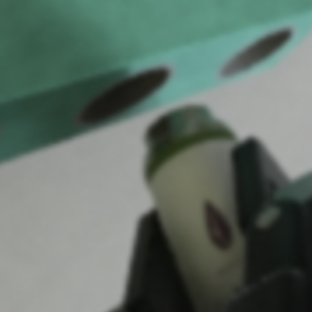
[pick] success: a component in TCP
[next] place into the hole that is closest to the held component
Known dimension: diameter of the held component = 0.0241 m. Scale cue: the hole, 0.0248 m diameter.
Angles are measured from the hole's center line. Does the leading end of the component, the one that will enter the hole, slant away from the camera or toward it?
away

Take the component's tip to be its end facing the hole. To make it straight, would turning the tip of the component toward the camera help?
Yes

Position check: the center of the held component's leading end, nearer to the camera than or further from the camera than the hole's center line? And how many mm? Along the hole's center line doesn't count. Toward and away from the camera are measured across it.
Can't tell exactly from this view: probably between 1.0 mm further and 15.0 mm further. I'd look again from closer, or from another side.
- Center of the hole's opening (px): [125, 96]
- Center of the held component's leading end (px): [178, 129]
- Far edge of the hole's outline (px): [132, 106]
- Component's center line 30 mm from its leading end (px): [227, 239]
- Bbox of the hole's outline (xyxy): [79, 68, 170, 123]
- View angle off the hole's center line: 75°
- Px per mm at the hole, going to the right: 4.2
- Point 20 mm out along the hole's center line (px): [164, 169]
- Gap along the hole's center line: 12.2 mm
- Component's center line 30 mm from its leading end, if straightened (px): [240, 242]
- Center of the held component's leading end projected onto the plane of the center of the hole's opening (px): [155, 87]
